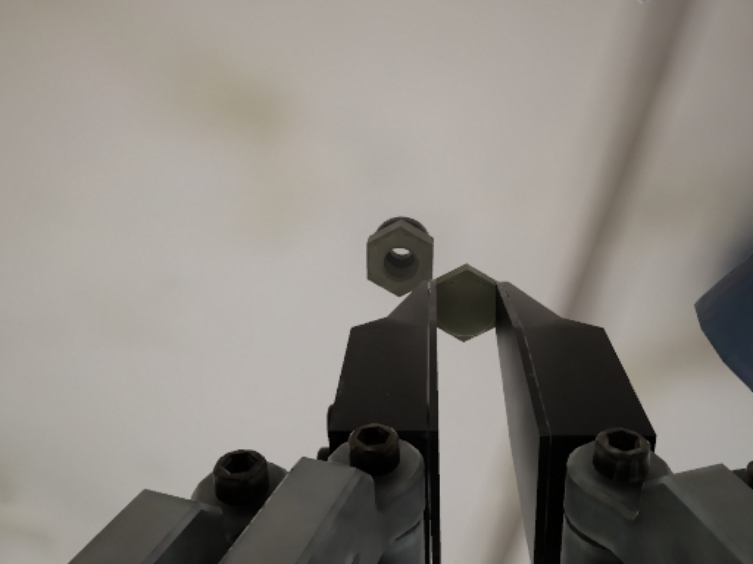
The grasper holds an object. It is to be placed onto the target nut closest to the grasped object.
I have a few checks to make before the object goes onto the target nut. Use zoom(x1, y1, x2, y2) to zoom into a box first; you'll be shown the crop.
zoom(280, 100, 600, 420)
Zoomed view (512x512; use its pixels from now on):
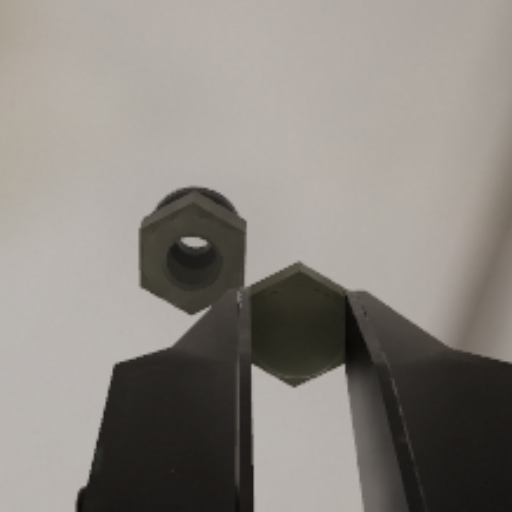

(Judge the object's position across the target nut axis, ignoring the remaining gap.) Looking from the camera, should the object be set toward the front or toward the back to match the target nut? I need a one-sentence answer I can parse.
It should be set toward the front.

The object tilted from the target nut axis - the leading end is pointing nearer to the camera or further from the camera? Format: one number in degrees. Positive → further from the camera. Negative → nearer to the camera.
+1

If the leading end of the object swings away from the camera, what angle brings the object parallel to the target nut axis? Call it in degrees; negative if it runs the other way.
-1

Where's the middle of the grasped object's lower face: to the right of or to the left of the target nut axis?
right

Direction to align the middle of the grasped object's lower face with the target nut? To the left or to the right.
left
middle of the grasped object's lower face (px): (295, 317)
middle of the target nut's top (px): (192, 262)
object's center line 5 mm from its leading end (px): (297, 333)
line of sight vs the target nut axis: 22°
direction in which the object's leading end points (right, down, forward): [0.07, -0.36, 0.93]
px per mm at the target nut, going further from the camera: 7.1
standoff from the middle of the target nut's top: 13 mm
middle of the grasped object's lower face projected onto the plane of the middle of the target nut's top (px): (293, 278)
